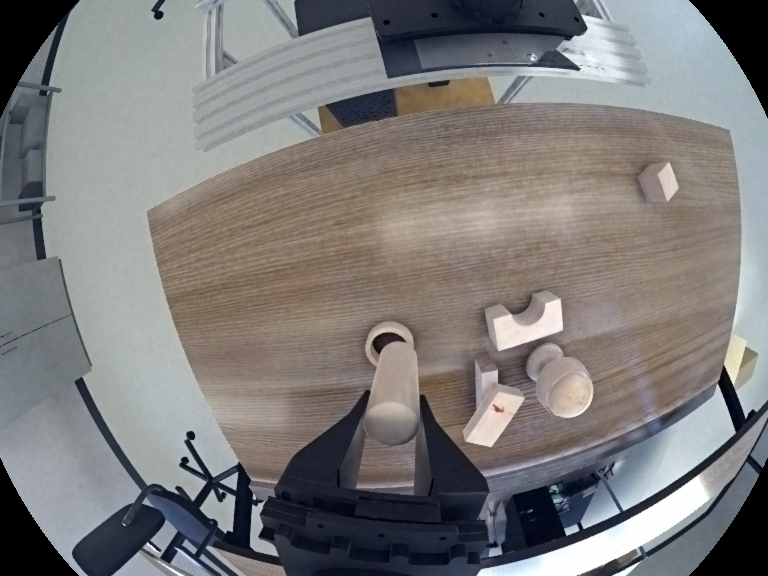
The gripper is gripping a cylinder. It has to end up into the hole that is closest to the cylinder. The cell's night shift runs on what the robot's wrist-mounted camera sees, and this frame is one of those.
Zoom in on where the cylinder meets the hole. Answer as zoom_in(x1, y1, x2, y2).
zoom_in(320, 290, 480, 450)
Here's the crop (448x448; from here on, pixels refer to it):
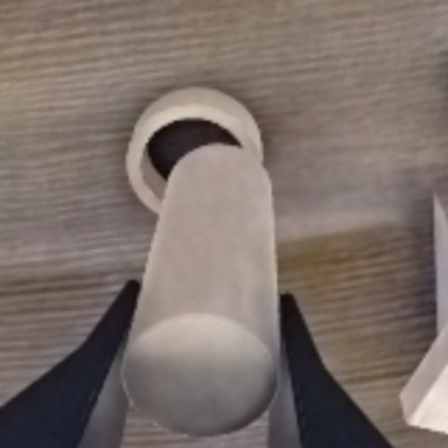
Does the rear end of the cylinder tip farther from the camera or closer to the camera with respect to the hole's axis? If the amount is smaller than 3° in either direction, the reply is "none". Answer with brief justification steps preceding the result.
Leading end at (219, 192)
50 mm back along its center line: (211, 276)
If it were straight, that would be at (208, 290)
The difference has a component of 13.8 px closer to the camera
At about 3.46 px/mm, that's 13.8 / 3.46 = 4.0 mm
Its rear end leans asin(4.0 / 50) = 5° that way, so its leading end points farther from the camera
=> closer
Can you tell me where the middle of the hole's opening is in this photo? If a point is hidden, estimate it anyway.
(193, 166)
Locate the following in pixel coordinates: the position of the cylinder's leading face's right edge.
(271, 199)
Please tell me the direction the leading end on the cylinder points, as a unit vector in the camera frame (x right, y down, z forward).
[0.08, -0.16, 0.98]
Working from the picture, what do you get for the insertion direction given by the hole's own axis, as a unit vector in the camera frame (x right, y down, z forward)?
[0.09, -0.24, 0.97]
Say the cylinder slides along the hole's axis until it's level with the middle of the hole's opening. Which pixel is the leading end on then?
(221, 169)
